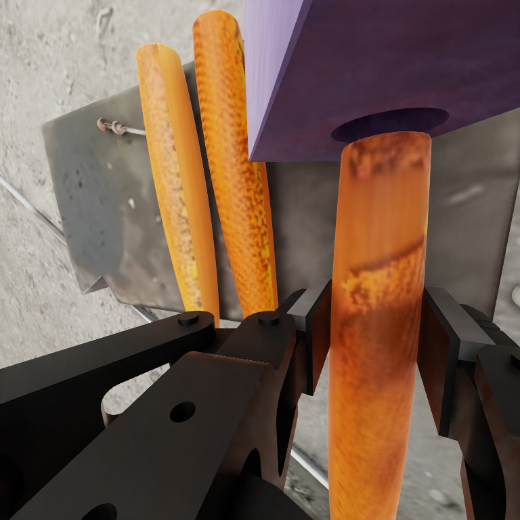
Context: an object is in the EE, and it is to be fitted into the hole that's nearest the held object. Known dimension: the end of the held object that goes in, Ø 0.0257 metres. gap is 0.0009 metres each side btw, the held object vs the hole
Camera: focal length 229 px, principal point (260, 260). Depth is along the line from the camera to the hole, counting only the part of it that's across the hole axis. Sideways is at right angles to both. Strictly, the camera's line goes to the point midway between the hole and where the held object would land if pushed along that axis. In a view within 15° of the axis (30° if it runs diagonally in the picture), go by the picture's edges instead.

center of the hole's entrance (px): (383, 129)
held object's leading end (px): (383, 142)
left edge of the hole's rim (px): (331, 137)
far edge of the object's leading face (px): (382, 150)
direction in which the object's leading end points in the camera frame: [-0.04, -0.98, -0.21]
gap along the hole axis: 2 mm
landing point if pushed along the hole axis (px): (384, 133)

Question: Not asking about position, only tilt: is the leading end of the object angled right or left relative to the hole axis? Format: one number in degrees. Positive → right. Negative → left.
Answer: -1

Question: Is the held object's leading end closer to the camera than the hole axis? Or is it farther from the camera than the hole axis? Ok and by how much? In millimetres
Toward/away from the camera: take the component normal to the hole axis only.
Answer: 4 mm farther

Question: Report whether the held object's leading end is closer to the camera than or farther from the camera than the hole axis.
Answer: farther
